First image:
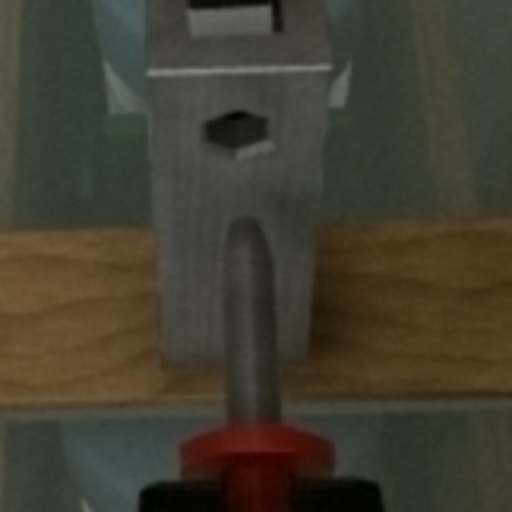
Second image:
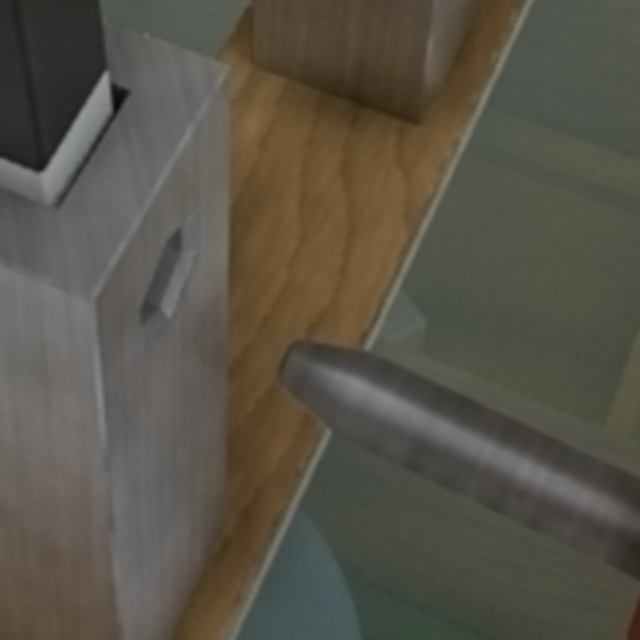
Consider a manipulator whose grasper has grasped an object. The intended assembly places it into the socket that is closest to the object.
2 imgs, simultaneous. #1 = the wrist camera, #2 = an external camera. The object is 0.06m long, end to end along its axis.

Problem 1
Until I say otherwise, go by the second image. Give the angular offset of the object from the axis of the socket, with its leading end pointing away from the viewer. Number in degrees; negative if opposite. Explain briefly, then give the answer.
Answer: If it were straight, the object would be seen about 80° from end-on
It's seen about 84° from end-on
Its rear end leans 84 - 80 = 4° away from the viewer, so its leading end points toward the viewer
Answer: -4
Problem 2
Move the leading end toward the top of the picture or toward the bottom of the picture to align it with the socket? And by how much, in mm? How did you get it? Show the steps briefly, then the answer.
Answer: Leading end at (284, 360), socket at (168, 279)
Gap along the axis ≈ 8.4 mm
Pushed straight in, it lands at (172, 313)
Its miss has a component of 29.5 px toward the bottom of the picture
Scale that way ≈ 14.85 px/mm
Offset = 29.5 / 14.85 = 2.0 mm
Answer: up, 2.0 mm
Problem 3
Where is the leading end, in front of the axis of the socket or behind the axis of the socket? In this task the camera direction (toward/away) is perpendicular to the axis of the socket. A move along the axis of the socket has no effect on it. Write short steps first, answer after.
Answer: The second image: leading end at (284, 360), socket at (168, 279)
The first image: leading end at (244, 221), socket at (237, 135)
Let g be the gap along the axis, d the offset away from the second image's camera, and s the offset downward in the second image
s ≈ 2.0 mm
In the second image it looks 9.2 mm out along the axis: 0.97 g + 0.24 d = 9.2
In the first image it looks 0.3 mm across the axis (right is positive): 0.44 d - 0.9 s = 0.3
Solving: g = 8.3 mm, d = 4.8 mm
Answer: behind
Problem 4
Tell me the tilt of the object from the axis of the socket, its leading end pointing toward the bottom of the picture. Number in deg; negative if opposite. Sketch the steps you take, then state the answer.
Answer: Leading end at (284, 360)
20 mm back along its center line: (567, 494)
If it were straight, that would be at (572, 481)
The difference has a component of 14.3 px toward the bottom of the picture
At about 15.79 px/mm, that's 14.3 / 15.79 = 0.9 mm
Its rear end leans asin(0.9 / 20) = 3° that way, so its leading end points toward the top of the picture
Answer: -3
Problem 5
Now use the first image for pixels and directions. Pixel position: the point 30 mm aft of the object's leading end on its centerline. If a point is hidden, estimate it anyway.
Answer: (256, 480)
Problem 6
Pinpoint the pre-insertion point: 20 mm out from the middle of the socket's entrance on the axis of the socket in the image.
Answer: (245, 289)
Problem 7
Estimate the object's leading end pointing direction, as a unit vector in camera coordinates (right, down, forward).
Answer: [0.00, -0.86, 0.51]
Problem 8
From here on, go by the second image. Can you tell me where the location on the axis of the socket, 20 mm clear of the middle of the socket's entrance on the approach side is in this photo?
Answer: (452, 396)
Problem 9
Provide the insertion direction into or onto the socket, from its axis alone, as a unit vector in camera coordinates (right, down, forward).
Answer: [-0.89, -0.31, 0.35]
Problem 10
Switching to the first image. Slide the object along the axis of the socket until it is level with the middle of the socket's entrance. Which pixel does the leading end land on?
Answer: (241, 160)
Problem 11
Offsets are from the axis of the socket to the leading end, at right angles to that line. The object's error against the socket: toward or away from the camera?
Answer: Away
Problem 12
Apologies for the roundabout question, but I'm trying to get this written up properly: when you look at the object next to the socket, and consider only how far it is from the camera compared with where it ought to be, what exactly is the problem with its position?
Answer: It's too far from the camera
